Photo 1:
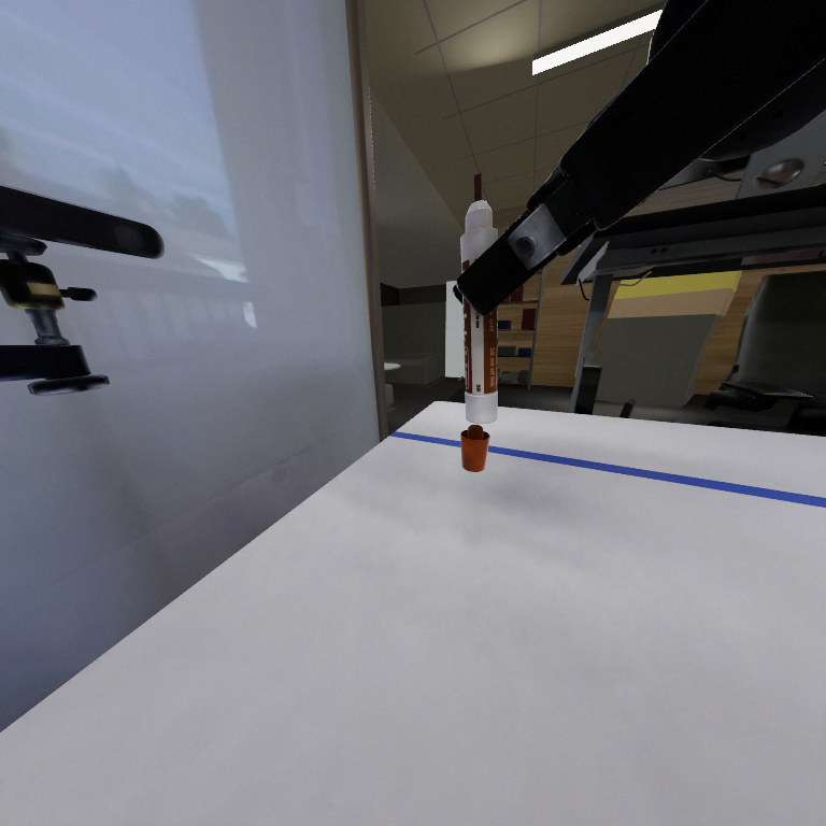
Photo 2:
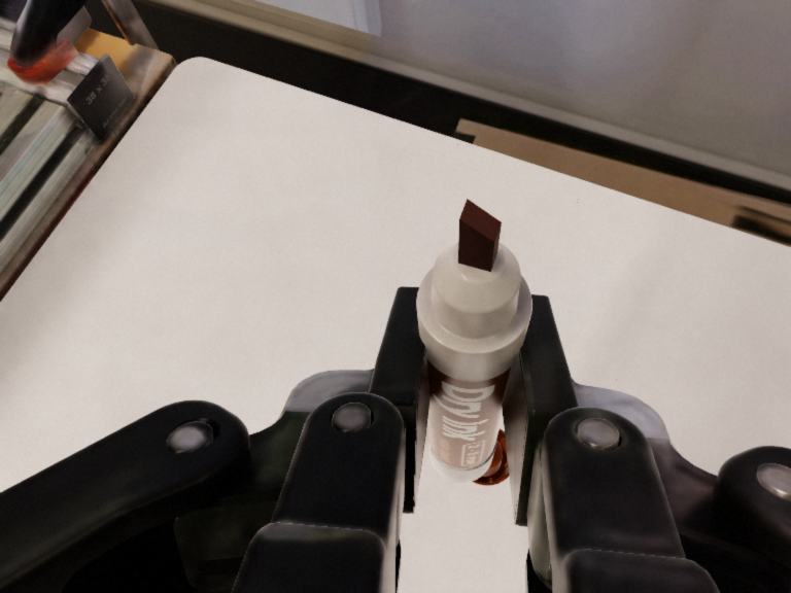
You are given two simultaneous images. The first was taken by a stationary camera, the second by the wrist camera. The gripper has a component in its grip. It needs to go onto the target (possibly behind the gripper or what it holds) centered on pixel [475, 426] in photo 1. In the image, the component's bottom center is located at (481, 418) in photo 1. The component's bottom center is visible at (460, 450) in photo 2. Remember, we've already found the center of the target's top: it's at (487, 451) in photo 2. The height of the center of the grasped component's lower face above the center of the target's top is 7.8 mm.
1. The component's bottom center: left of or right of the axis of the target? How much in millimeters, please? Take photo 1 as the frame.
right, 3.1 mm
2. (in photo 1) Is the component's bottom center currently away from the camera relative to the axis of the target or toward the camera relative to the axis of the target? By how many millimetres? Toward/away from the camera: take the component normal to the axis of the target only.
toward, 7.3 mm
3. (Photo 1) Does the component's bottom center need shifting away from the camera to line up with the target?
yes
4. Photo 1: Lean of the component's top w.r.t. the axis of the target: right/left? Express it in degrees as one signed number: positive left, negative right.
4.3
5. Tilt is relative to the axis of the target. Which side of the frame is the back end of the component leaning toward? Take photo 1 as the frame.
Left
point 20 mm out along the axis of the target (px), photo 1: (477, 395)
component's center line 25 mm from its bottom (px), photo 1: (480, 376)
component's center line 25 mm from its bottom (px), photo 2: (463, 426)
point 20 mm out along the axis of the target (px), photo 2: (491, 439)
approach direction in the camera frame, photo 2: [0.08, 0.39, 0.92]
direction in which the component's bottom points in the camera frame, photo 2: [0.07, 0.46, 0.88]
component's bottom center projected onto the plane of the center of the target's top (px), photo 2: (460, 454)
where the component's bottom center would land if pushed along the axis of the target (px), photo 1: (480, 431)
